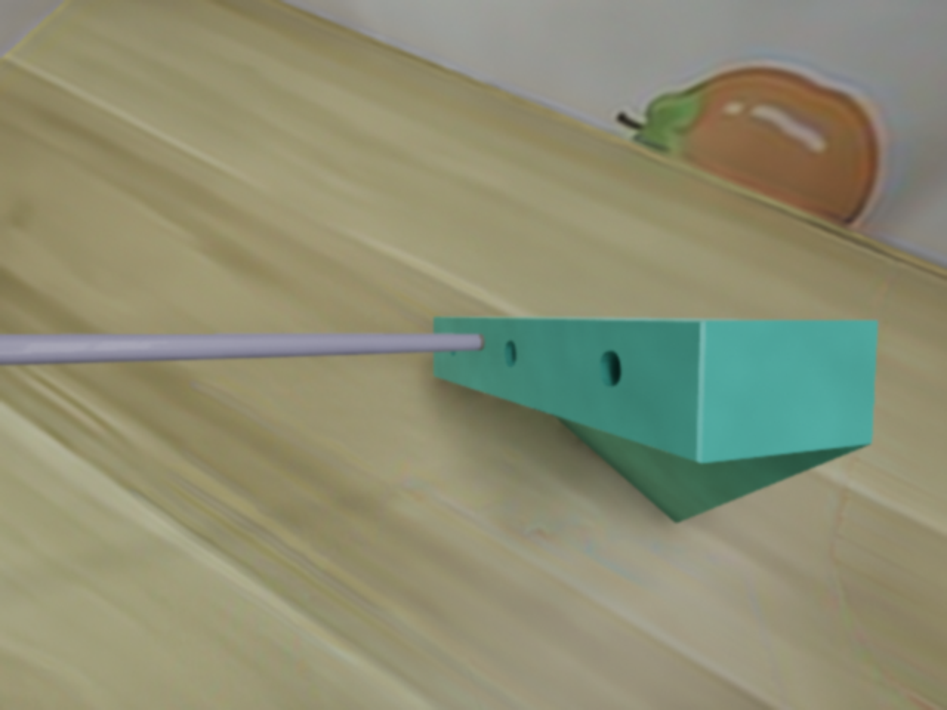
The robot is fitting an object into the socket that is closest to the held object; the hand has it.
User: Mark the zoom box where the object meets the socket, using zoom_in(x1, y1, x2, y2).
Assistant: zoom_in(350, 230, 540, 420)
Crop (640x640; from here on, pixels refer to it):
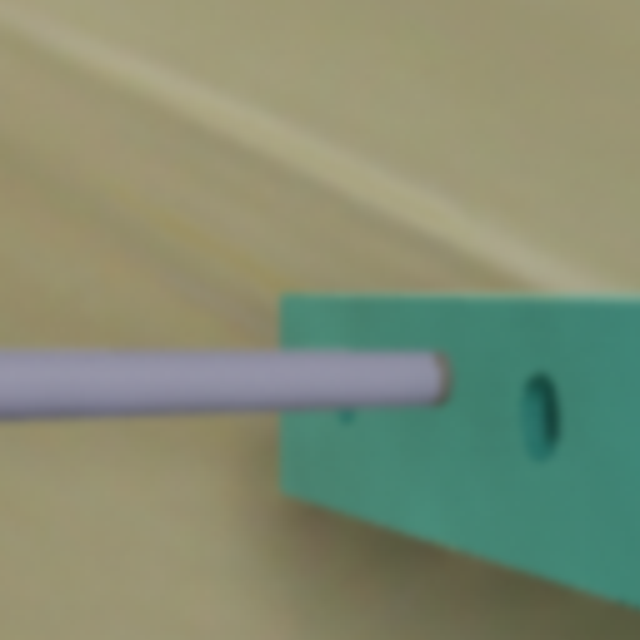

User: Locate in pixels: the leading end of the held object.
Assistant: [443, 378]

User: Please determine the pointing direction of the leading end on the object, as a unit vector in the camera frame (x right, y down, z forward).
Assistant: [0.93, -0.02, 0.37]

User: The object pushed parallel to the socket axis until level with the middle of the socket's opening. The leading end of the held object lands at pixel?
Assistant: [541, 376]

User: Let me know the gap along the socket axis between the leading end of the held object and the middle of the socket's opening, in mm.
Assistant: 7.7 mm

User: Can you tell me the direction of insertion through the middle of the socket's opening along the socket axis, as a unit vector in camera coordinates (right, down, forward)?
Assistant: [0.93, -0.02, 0.36]

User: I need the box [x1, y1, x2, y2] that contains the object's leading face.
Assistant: [433, 350, 454, 406]

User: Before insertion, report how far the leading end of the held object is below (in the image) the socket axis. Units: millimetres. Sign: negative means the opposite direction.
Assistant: -3.0

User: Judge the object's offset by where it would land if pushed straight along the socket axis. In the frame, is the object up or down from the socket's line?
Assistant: It's up from the line in the frame.

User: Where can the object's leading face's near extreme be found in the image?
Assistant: [454, 377]

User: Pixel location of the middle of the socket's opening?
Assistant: [539, 417]

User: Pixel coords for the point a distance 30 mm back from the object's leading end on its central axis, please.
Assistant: [21, 385]

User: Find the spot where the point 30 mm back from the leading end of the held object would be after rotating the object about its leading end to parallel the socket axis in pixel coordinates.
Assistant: [20, 385]
